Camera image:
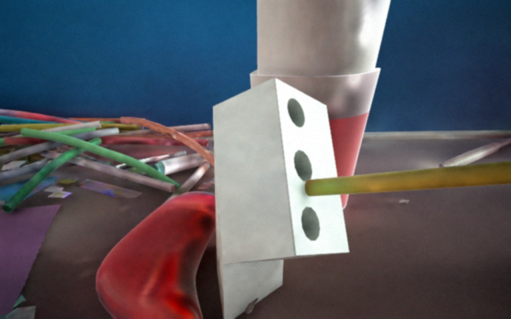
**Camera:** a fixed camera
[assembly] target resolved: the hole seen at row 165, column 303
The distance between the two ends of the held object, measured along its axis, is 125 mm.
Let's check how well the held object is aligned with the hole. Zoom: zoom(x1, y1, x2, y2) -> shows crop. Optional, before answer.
zoom(270, 120, 410, 260)
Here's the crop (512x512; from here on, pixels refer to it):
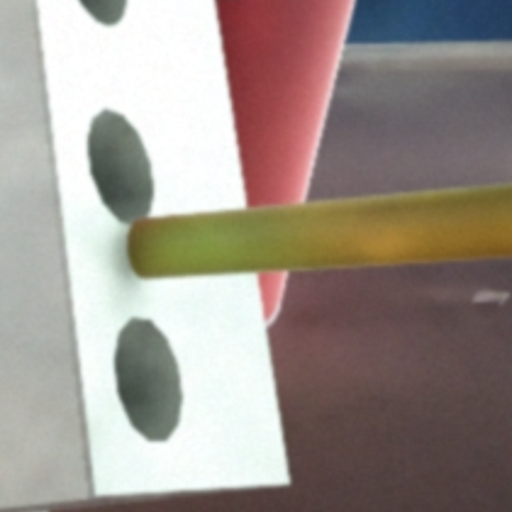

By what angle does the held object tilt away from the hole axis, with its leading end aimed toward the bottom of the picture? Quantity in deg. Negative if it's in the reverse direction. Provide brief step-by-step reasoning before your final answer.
Leading end at (142, 249)
30 mm back along its center line: (461, 223)
If it were straight, that would be at (451, 176)
The difference has a component of 47.8 px toward the bottom of the picture
At about 12.21 px/mm, that's 47.8 / 12.21 = 3.9 mm
Its tail end leans asin(3.9 / 30) = 7° that way, so its leading end points toward the top of the picture
Final answer: -7

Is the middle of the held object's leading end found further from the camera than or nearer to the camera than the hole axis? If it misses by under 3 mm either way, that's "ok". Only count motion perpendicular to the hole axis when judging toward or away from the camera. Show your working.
Leading end at (142, 249), hole at (121, 167)
Gap along the axis ≈ 0.6 mm
Pushed straight in, it lands at (137, 250)
Its miss has a component of 6.3 px nearer to the camera
Scale that way ≈ 5.21 px/mm
Offset = 6.3 / 5.21 = 1.2 mm
Final answer: ok
